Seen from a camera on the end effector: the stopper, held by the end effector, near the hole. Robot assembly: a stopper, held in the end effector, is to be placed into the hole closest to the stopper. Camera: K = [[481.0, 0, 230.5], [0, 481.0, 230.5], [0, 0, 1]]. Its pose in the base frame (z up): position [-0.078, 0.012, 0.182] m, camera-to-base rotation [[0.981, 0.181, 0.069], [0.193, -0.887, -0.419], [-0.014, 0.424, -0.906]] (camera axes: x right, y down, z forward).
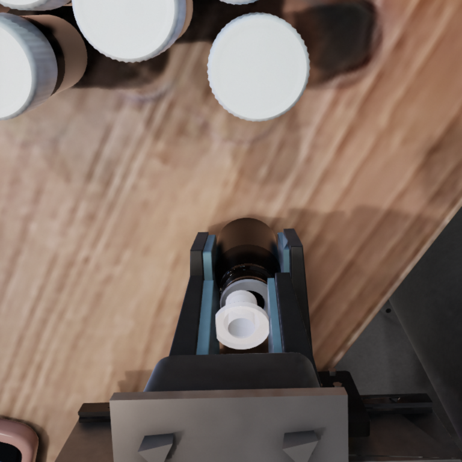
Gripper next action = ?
Tilt the stopper's rear end 5.2° to the near side, pivoting on its leading end. Move the stopper 2.4 mm right and 4.7 mm to the far side. Then slide it straight in.
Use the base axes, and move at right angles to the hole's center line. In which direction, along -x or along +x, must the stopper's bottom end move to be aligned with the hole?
+x
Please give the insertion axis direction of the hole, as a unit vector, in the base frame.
[0.00, 0.00, -1.00]
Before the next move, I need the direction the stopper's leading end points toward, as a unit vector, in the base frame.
[-0.02, 0.09, -1.00]
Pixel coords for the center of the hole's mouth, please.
(248, 305)
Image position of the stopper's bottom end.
(241, 302)
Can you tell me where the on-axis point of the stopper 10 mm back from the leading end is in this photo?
(241, 323)
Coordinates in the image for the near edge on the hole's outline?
(248, 291)
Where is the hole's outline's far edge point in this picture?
(248, 318)
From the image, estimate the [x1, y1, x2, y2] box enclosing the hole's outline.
[232, 291, 264, 318]
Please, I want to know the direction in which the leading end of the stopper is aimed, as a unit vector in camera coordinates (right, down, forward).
[0.01, -0.50, 0.86]
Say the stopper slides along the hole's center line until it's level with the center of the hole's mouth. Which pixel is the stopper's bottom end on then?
(241, 293)
